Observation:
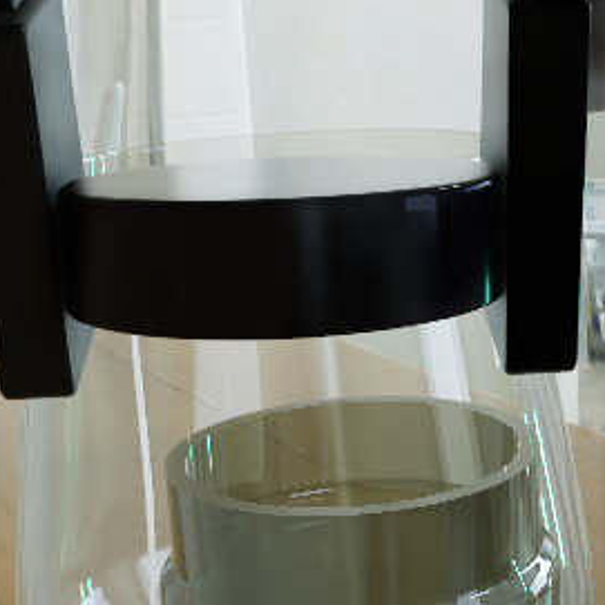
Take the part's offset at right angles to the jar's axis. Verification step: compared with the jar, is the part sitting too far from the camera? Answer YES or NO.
YES
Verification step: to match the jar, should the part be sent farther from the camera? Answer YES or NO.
NO
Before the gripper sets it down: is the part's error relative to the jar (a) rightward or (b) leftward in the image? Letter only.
b
